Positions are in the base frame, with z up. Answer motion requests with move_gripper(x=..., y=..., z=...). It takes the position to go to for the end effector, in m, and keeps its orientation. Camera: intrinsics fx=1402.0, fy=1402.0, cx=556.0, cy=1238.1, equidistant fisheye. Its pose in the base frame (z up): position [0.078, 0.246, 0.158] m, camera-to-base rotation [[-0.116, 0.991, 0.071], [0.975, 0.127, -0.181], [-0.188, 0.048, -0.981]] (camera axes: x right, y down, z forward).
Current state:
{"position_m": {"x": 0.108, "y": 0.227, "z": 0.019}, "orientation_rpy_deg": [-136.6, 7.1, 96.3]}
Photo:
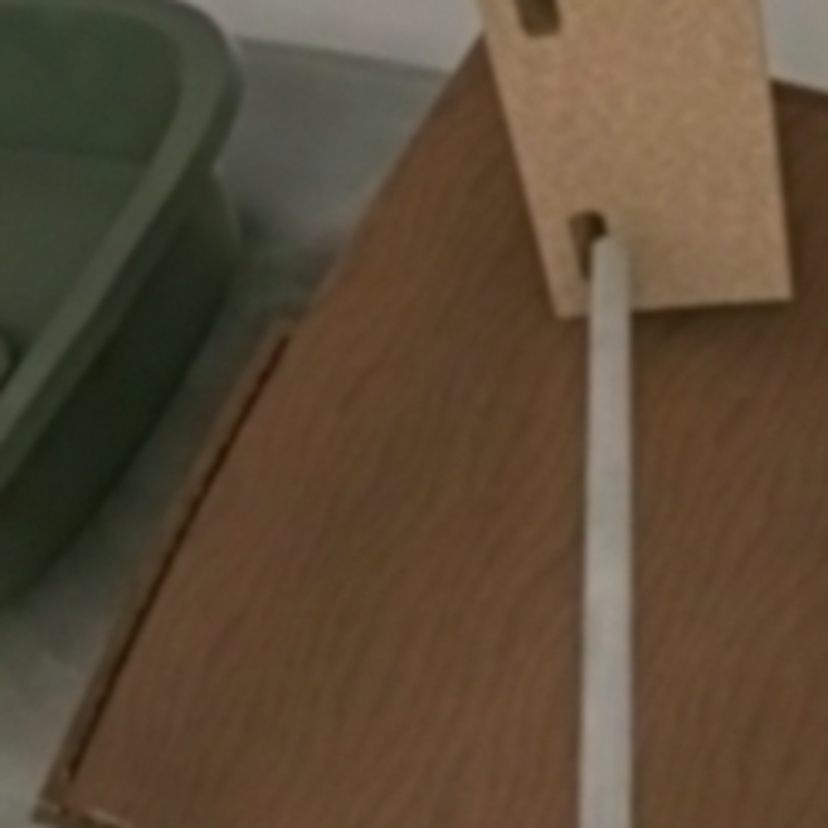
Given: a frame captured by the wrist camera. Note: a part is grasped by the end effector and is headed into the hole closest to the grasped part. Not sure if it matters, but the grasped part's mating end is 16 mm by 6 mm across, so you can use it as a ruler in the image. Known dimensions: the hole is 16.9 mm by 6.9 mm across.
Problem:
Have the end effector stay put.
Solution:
move_gripper(x=0.108, y=0.227, z=0.019)
